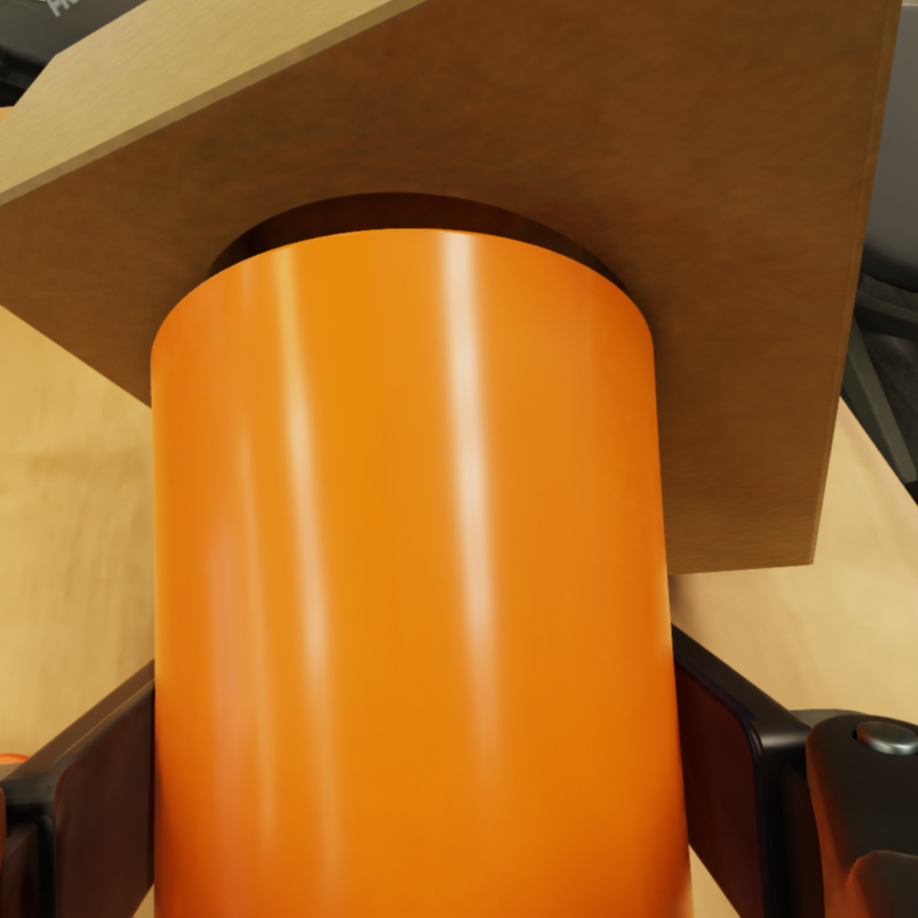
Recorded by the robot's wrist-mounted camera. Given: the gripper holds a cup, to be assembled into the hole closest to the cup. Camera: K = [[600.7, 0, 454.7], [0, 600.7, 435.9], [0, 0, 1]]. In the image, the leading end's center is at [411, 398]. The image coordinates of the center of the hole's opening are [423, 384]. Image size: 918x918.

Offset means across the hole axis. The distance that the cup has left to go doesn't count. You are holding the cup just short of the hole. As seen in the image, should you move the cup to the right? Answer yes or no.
Yes
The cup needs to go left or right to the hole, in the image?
Right
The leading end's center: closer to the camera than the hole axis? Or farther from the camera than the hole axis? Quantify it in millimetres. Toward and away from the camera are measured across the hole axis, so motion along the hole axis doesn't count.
closer, 6.0 mm
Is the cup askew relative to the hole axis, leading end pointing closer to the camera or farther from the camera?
closer
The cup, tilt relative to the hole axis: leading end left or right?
left
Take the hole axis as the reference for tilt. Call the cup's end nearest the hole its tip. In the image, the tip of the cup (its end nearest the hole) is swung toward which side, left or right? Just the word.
left
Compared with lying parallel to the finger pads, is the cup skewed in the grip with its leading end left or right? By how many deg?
0 deg
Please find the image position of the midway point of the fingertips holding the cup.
[423, 686]
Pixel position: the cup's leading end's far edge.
[399, 481]
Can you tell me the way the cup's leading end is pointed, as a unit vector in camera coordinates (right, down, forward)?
[-0.07, -0.91, 0.42]
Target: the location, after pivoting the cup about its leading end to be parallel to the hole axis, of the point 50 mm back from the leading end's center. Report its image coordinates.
[368, 726]
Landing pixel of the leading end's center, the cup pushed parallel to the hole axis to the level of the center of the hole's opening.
[415, 362]
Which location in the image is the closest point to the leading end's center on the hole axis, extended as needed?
[419, 419]
